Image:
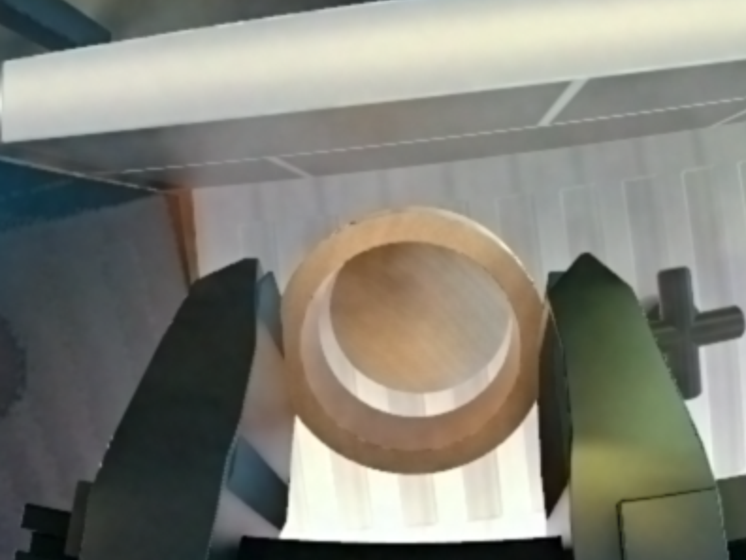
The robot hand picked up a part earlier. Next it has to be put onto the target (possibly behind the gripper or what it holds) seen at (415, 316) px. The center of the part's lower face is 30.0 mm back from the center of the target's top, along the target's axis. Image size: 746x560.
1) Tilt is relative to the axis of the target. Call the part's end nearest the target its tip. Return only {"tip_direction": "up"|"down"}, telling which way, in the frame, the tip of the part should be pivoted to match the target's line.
{"tip_direction": "down"}
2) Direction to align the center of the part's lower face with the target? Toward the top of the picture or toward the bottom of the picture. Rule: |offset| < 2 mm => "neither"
neither
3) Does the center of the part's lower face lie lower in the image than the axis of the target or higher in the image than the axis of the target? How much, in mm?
1 mm higher
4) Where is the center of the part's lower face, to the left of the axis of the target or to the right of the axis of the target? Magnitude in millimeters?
1 mm right
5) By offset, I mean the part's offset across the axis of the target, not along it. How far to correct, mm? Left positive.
1 mm
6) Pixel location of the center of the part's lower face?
(414, 327)
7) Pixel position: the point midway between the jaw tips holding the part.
(407, 284)
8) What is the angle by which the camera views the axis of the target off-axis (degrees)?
6.6
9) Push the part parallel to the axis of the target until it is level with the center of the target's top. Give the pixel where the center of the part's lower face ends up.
(420, 309)
